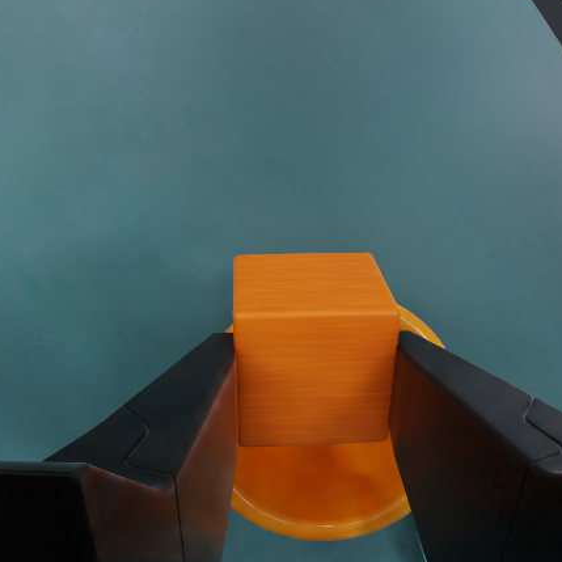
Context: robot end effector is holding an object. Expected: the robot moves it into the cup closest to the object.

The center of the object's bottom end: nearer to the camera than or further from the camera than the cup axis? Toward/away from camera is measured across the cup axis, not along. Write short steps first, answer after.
Leading end at x=302, y=313, cup at x=328, y=428
Gap along the axis ≈ 6.4 mm
Pushed straight in, it lands at x=301, y=305
Its miss has a component of 125.5 px nearer to the camera
Scale that way ≈ 4.56 px/mm
Offset = 125.5 / 4.56 = 27.5 mm
So: Nearer

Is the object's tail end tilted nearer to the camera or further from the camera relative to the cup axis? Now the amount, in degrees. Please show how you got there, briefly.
Leading end at x=302, y=313
20 mm back along its center line: x=313, y=367
If it were straight, that would be at x=305, y=344
The difference has a component of 24.7 px further from the camera
At about 5.82 px/mm, that's 24.7 / 5.82 = 4.2 mm
Its tail end leans asin(4.2 / 20) = 12° that way, so its leading end points nearer to the camera
So: Further, 12°

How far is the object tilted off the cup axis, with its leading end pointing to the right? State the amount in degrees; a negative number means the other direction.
-2

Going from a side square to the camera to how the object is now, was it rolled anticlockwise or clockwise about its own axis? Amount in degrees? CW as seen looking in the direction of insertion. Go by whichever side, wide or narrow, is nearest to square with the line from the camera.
Clockwise, 11°

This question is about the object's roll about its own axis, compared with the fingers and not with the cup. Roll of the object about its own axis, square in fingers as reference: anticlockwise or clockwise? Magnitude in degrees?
0°

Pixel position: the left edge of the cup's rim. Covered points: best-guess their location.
x=211, y=442

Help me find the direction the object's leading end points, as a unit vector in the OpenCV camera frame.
[-0.04, -0.48, 0.88]

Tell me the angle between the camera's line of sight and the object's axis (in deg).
27°

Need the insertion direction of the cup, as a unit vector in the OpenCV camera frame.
[0.03, -0.29, 0.96]

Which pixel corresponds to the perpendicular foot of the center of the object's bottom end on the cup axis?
x=330, y=441
